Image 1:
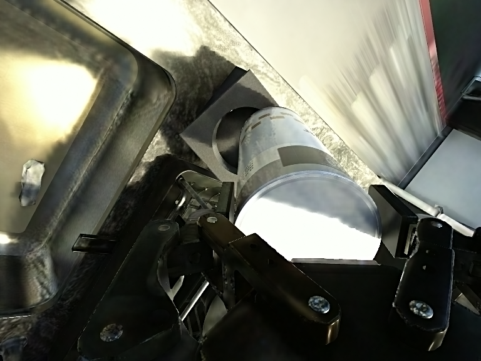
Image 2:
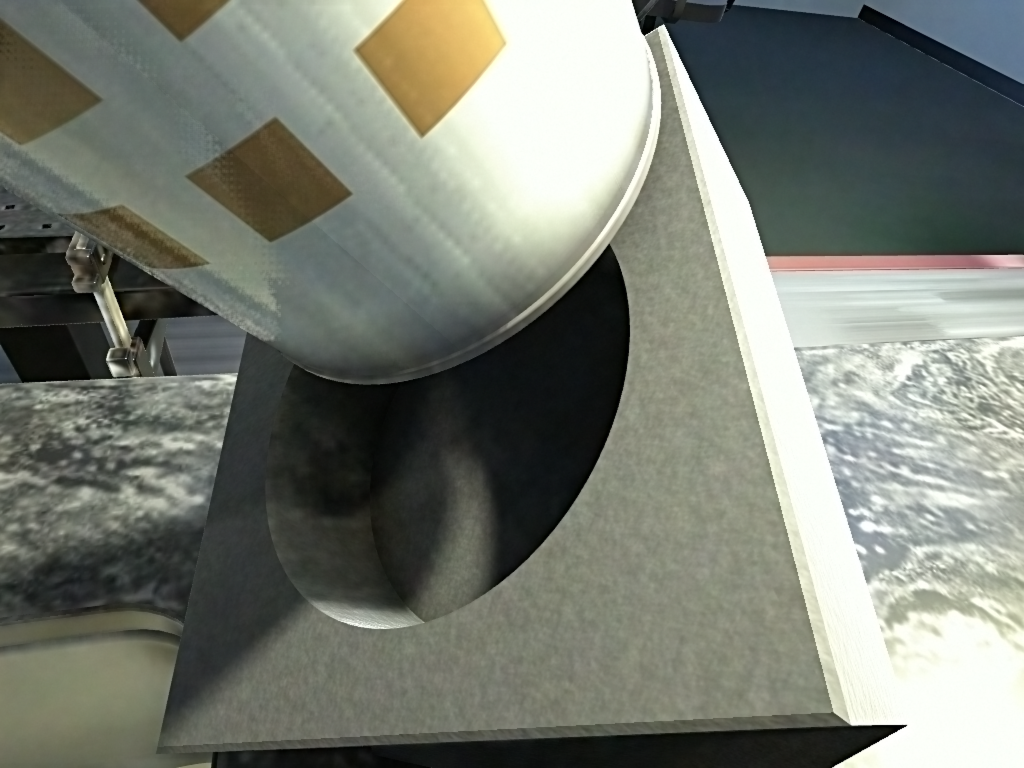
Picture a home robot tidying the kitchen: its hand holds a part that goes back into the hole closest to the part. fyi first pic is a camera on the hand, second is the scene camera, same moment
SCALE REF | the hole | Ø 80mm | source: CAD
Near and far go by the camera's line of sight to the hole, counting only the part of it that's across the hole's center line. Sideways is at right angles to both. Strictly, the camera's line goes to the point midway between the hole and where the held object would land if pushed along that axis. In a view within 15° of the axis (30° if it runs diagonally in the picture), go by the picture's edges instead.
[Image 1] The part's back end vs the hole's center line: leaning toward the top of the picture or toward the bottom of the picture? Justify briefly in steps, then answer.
Leading end at [273, 141]
50 mm back along its center line: [278, 157]
If it were straight, that would be at [275, 149]
The difference has a component of 7.8 px toward the bottom of the picture
At about 1.08 px/mm, that's 7.8 / 1.08 = 7.2 mm
Its back end leans asin(7.2 / 50) = 8° that way, so its leading end points toward the top of the picture
So: Down
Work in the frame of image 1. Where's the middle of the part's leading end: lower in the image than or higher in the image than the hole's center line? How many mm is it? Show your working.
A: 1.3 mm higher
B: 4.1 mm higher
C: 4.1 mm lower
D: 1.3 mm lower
Leading end at [273, 141], hole at [246, 142]
Gap along the axis ≈ 16.9 mm
Pushed straight in, it lands at [273, 139]
Its miss has a component of 3.6 px toward the top of the picture
Scale that way ≈ 0.87 px/mm
Offset = 3.6 / 0.87 = 4.1 mm
So: B
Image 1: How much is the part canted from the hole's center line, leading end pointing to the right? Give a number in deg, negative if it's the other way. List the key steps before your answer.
Leading end at [273, 141]
50 mm back along its center line: [278, 157]
If it were straight, that would be at [275, 149]
The difference has a component of 3.2 px to the right
At about 1.1 px/mm, that's 3.2 / 1.1 = 2.9 mm
Its back end leans asin(2.9 / 50) = 3° that way, so its leading end points to the left
So: -3
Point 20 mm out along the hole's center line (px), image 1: [245, 145]
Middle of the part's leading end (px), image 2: [430, 172]
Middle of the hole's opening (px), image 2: [416, 382]
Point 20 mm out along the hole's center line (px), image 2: [327, 329]
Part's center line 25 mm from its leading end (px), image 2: [326, 43]
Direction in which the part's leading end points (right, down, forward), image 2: [0.43, 0.39, 0.81]
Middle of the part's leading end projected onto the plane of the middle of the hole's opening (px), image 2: [491, 232]
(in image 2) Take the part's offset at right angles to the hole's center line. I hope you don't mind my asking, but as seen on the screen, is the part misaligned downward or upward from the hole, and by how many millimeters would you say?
Upward, 29.2 mm
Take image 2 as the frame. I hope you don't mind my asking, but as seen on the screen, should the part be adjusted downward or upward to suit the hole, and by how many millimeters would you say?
Downward, 29.2 mm
